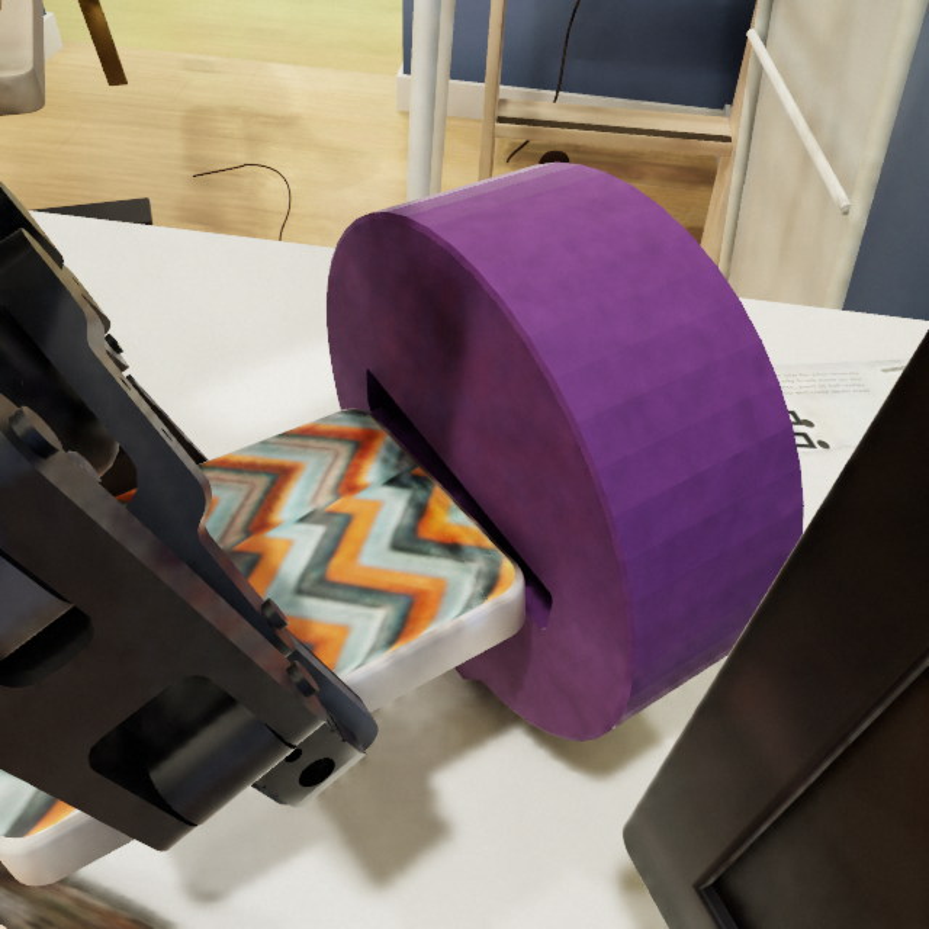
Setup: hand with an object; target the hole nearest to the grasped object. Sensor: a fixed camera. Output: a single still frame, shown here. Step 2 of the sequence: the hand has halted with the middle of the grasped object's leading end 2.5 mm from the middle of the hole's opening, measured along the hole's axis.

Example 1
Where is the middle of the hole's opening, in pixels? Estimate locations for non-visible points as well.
[448, 489]
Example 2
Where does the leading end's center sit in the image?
[440, 500]
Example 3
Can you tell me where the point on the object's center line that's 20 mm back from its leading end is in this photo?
[366, 533]
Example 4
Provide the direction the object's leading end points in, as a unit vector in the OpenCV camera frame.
[0.85, -0.37, 0.38]
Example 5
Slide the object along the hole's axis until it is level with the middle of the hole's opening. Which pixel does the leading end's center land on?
[449, 496]
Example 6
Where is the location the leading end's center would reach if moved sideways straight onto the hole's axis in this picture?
[439, 493]
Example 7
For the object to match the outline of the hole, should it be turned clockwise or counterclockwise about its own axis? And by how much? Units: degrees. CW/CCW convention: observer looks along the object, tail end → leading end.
clockwise, 11°
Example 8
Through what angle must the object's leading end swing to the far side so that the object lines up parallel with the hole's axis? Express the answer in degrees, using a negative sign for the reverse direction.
1
